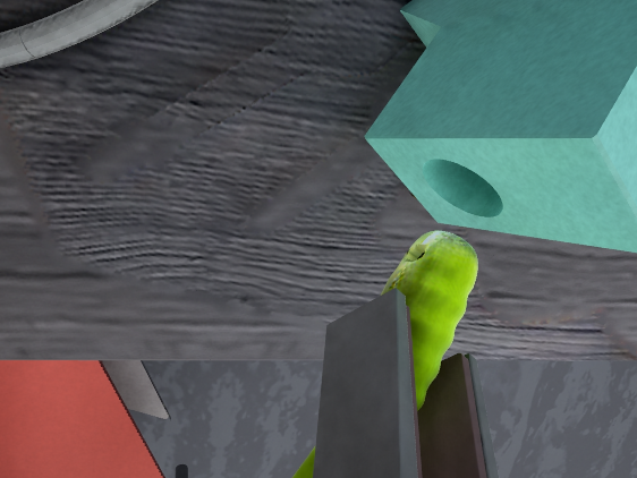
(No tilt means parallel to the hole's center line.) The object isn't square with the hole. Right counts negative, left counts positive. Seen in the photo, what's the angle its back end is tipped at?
-5°
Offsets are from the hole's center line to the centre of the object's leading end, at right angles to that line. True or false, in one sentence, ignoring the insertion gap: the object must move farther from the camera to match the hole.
False, it must not move farther from the camera.
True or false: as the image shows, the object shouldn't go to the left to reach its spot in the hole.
False
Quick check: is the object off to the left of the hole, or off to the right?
It's off to the right.
